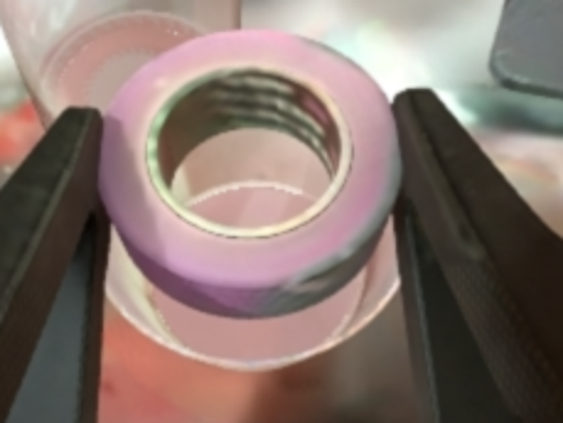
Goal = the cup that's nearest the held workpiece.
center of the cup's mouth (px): (250, 207)
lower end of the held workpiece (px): (251, 194)
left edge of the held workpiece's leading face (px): (114, 194)
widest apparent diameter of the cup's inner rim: 327 px
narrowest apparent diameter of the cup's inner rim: 286 px
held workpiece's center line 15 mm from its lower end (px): (249, 152)
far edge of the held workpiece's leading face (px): (247, 86)
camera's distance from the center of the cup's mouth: 12.1 cm
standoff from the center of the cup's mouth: 0.56 cm
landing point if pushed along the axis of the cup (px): (251, 205)
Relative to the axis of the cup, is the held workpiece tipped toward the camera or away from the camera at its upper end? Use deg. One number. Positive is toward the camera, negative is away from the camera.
-5
